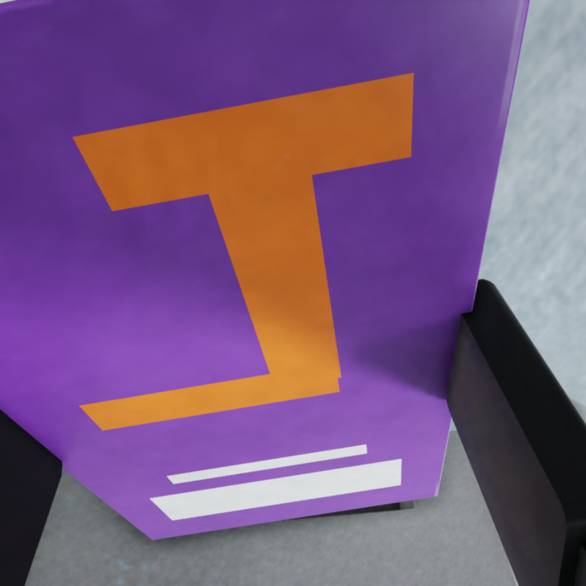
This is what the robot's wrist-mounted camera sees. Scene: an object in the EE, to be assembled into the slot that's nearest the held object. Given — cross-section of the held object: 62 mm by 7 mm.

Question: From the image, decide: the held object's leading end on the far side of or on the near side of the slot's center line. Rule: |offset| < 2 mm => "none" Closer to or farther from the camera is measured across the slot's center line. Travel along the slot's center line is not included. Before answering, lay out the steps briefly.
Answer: Leading end at (291, 502), slot at (281, 504)
Gap along the axis ≈ 13.5 mm
Pushed straight in, it lands at (290, 523)
Its miss has a component of 19.1 px to the near side
Scale that way ≈ 4.22 px/mm
Offset = 19.1 / 4.22 = 4.5 mm
Answer: Near side
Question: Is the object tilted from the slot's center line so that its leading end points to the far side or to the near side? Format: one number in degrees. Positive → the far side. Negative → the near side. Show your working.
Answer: Leading end at (291, 502)
50 mm back along its center line: (245, 398)
If it were straight, that would be at (294, 382)
The difference has a component of 14.9 px to the near side
At about 5.81 px/mm, that's 14.9 / 5.81 = 2.6 mm
Its rear end leans asin(2.6 / 50) = 3° that way, so its leading end points to the far side
Answer: 3
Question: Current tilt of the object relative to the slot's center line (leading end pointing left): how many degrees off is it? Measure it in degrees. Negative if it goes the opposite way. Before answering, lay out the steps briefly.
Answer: Leading end at (291, 502)
50 mm back along its center line: (245, 398)
If it were straight, that would be at (294, 382)
The difference has a component of 49.3 px left
At about 6.67 px/mm, that's 49.3 / 6.67 = 7.4 mm
Its rear end leans asin(7.4 / 50) = 9° that way, so its leading end points right
Answer: -9
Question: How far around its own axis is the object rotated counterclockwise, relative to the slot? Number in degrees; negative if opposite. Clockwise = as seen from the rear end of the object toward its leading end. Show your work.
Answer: Across its leading end, its midline runs from (151, 524) to (433, 480)
Matched to the slot, that would run from (151, 522) to (434, 482)
So it's rolled about 1° counterclockwise
Answer: 1
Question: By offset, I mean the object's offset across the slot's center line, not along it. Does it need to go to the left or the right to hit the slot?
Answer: left
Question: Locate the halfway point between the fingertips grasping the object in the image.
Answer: (236, 352)
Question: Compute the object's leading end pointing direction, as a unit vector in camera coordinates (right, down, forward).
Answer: [0.14, 0.57, 0.81]
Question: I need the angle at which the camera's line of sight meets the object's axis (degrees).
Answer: 19°
